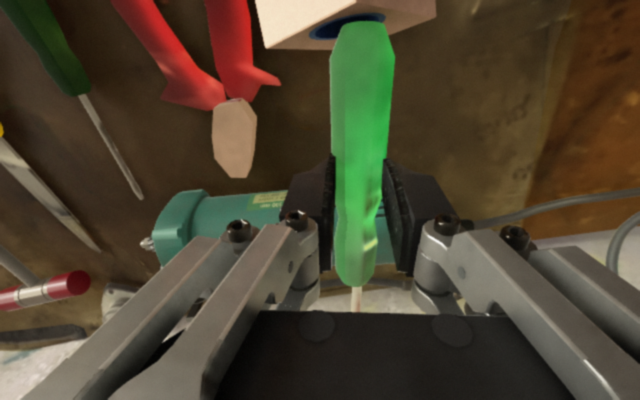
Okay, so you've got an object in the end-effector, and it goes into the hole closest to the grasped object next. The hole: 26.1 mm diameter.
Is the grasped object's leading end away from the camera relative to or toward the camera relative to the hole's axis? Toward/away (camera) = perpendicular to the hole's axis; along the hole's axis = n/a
Toward
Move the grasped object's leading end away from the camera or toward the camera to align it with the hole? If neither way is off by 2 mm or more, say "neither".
Away
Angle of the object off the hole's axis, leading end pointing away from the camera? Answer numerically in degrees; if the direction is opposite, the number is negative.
0
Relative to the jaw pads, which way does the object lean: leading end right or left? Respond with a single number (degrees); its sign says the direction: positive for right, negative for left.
0
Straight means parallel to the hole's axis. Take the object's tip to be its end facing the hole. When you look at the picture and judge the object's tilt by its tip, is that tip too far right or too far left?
The tip is too far right.
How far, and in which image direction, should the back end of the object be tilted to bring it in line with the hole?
10° to the right
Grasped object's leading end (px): (363, 26)
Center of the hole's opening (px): (346, 27)
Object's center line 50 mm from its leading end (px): (358, 158)
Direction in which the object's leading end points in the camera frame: [0.00, -0.95, -0.30]
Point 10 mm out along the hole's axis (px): (350, 54)
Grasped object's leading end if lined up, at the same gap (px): (347, 35)
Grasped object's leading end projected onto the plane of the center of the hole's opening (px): (361, 18)
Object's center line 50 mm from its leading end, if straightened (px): (380, 157)
